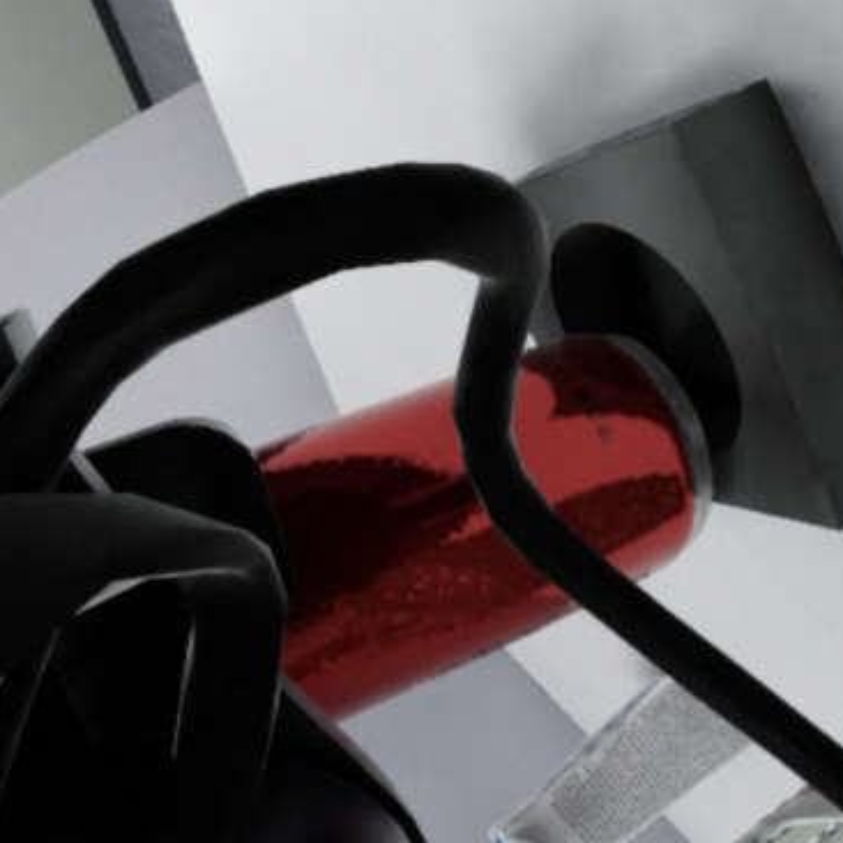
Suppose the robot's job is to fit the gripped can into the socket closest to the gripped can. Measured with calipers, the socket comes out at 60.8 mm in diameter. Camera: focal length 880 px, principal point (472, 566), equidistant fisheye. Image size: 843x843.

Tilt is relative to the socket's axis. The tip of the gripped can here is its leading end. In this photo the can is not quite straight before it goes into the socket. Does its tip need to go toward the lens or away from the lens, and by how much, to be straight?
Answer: Toward the lens, 5°
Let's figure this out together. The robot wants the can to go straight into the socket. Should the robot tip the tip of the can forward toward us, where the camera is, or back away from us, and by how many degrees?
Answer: Forward toward us, 5 degrees.
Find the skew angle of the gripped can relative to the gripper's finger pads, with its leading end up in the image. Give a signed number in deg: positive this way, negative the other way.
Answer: 0
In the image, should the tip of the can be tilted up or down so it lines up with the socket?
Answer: up
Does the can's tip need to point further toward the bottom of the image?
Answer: No
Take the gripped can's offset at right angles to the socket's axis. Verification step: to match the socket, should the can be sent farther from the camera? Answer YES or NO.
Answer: NO
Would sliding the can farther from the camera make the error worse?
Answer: Yes
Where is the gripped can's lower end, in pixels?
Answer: (640, 441)
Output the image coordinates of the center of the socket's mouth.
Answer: (639, 346)
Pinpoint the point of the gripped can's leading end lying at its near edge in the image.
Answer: (697, 410)
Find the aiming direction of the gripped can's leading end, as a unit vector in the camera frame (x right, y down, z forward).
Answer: [0.87, -0.38, 0.31]
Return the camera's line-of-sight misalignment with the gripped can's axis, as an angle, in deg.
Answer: 59 degrees
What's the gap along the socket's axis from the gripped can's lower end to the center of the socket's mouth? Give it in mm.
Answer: 7 mm
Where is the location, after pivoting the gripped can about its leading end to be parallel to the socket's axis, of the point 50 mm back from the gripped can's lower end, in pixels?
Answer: (471, 565)
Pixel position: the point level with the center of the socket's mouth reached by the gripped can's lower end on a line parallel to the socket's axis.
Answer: (661, 426)
